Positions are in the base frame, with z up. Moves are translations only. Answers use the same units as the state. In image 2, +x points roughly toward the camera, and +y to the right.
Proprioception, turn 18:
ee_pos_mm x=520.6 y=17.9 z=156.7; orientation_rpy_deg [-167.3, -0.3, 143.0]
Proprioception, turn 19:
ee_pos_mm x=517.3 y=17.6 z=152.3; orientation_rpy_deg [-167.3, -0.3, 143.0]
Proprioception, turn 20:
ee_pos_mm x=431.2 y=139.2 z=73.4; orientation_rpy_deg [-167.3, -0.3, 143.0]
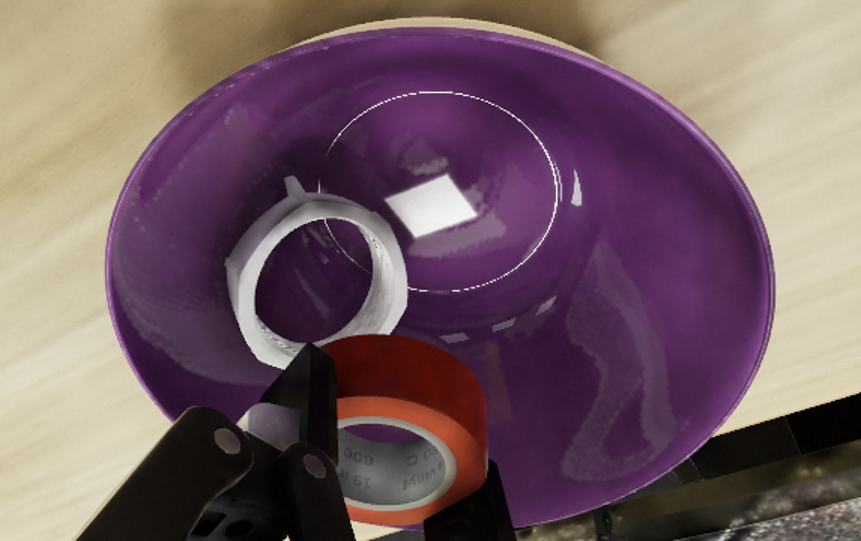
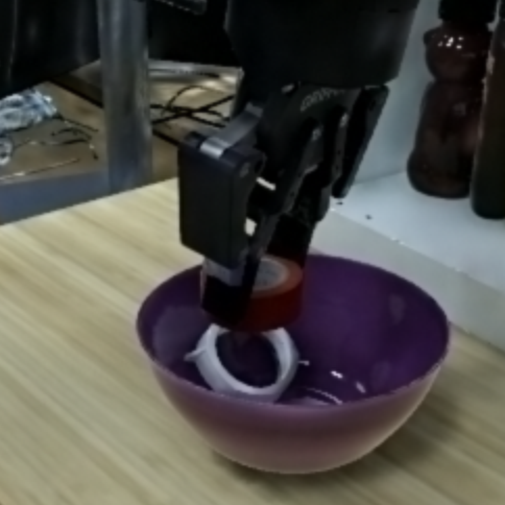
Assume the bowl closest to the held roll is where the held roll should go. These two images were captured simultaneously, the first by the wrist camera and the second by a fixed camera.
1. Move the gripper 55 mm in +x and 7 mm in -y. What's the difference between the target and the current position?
x=55.0 y=-7.0 z=0.0
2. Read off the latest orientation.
[-167.3, -0.3, 143.0]
